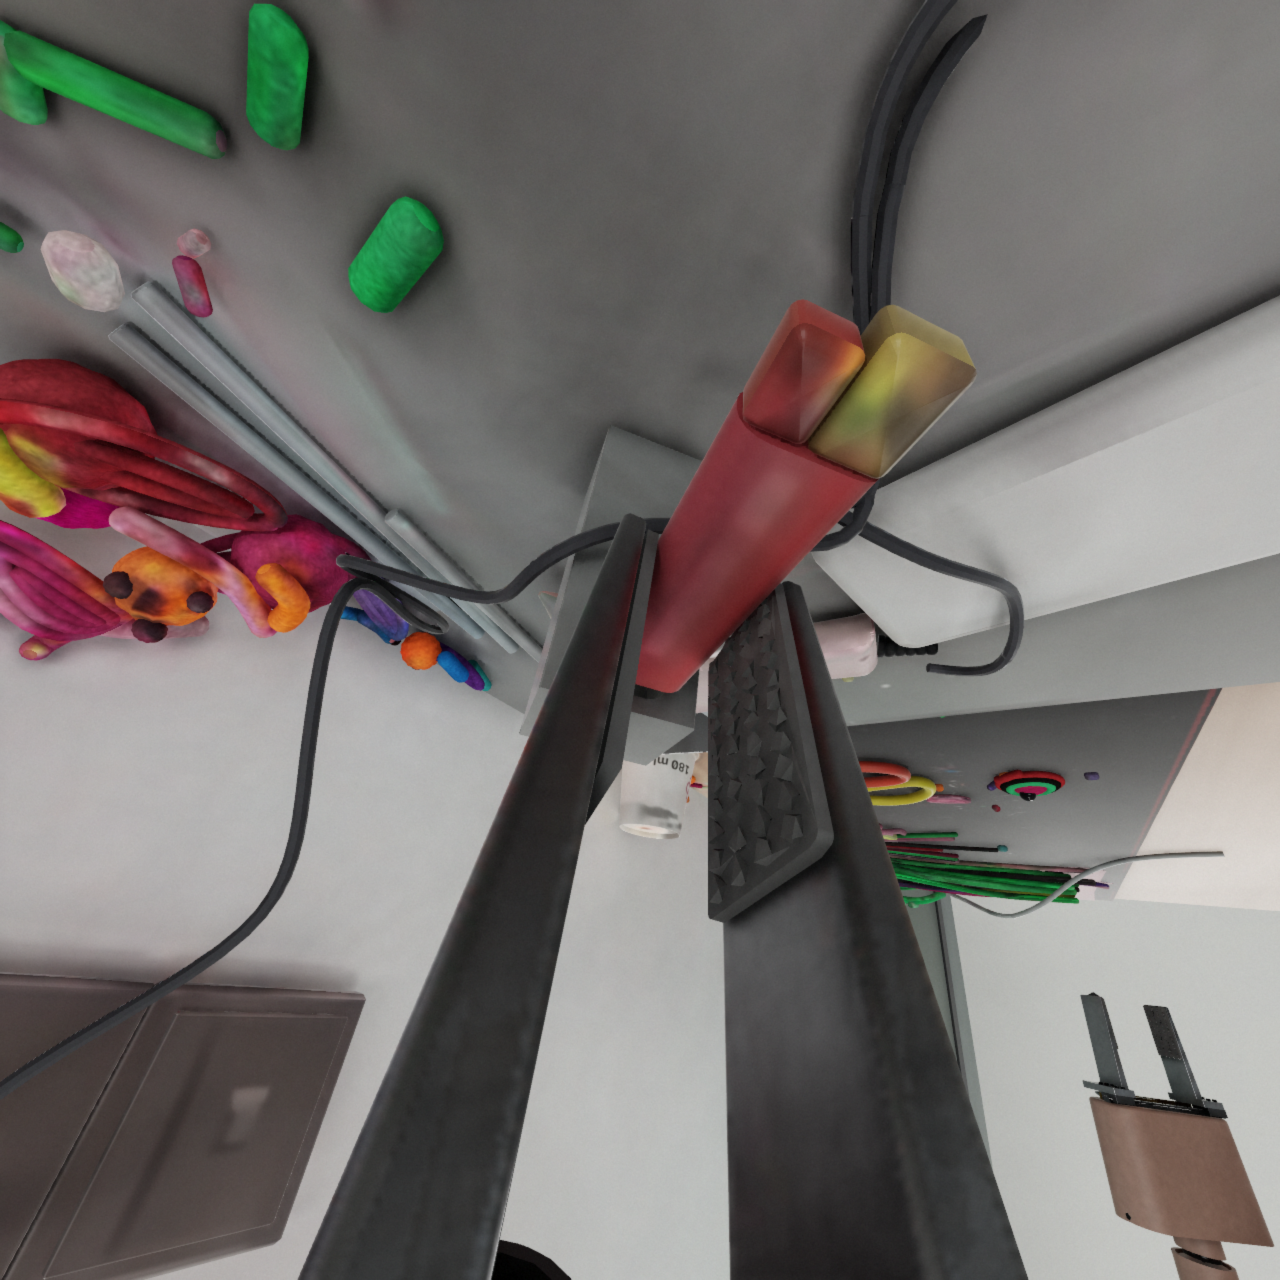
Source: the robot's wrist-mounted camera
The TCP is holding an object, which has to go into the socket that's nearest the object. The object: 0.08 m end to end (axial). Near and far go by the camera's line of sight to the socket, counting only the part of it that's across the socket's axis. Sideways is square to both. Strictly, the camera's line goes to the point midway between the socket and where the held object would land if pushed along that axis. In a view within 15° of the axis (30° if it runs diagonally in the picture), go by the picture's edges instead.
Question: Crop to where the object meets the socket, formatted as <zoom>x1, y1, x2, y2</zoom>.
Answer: <zoom>440, 350, 880, 790</zoom>
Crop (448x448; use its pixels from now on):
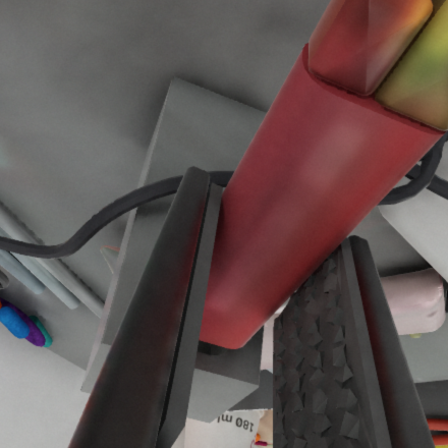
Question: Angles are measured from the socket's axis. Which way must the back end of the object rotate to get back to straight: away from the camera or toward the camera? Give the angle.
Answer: Toward the camera, 3°
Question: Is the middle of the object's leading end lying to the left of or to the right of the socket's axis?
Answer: Right
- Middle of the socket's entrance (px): [186, 321]
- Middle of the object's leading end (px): [204, 322]
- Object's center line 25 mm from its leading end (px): [248, 262]
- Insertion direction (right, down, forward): [-0.33, 0.45, 0.83]
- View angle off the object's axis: 34 deg
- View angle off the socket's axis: 30 deg
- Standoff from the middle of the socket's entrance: 0.005 m
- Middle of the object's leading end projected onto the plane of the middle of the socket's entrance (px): [198, 330]
